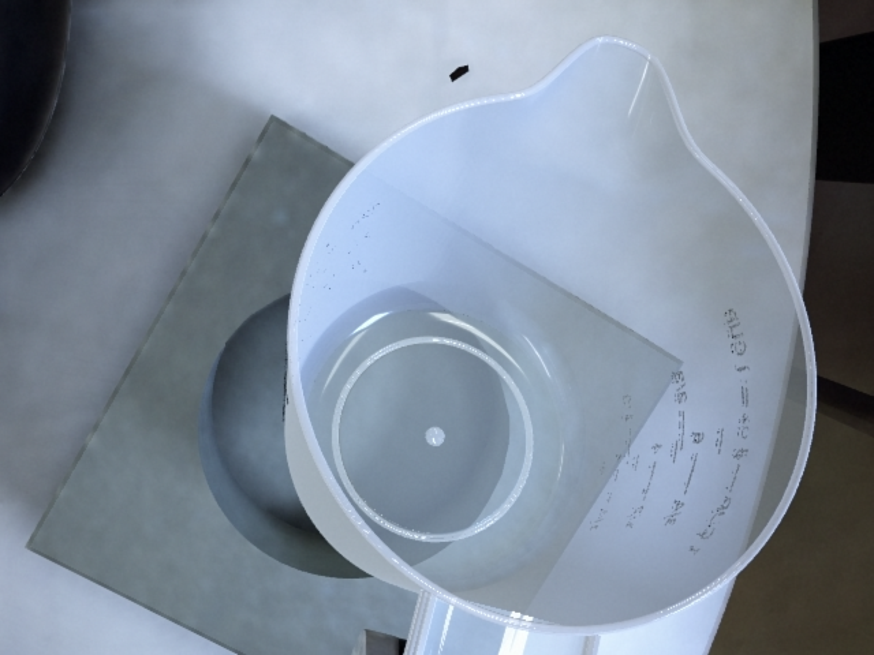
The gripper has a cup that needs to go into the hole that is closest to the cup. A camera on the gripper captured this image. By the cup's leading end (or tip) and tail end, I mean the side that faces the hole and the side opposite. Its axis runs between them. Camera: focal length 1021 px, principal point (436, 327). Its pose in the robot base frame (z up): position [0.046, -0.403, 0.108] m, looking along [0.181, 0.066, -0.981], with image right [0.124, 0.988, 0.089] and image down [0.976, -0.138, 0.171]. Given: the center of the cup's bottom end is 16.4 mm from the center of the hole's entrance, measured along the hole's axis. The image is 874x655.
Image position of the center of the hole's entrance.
(355, 431)
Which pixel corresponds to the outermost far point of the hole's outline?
(381, 576)
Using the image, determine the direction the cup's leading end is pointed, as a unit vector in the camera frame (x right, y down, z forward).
[-0.23, 0.26, 0.94]
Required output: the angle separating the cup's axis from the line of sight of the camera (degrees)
16.3°
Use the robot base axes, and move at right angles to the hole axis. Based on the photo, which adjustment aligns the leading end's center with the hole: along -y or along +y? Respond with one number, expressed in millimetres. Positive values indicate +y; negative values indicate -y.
-17.7
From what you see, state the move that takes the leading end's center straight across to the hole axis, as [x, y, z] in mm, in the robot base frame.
[0.8, -17.7, 0.0]
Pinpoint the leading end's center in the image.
(434, 437)
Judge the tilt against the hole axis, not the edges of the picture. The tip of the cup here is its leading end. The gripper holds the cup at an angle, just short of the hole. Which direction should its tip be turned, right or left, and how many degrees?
Right, 12.6 degrees
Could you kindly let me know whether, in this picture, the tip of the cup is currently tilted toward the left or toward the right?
The tip is tilted toward the left.
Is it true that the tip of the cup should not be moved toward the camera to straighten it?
No
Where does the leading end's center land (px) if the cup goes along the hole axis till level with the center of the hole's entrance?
(428, 418)
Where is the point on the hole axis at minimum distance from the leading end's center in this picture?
(356, 451)
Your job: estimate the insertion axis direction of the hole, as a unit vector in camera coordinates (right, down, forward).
[-0.09, -0.17, 0.98]
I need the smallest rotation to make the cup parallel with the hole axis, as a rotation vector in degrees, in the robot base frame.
[12, 23, 0]
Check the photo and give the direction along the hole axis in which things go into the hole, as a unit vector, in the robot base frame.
[0.00, 0.00, -1.00]
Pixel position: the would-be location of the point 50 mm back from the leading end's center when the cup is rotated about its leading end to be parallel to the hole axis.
(458, 515)
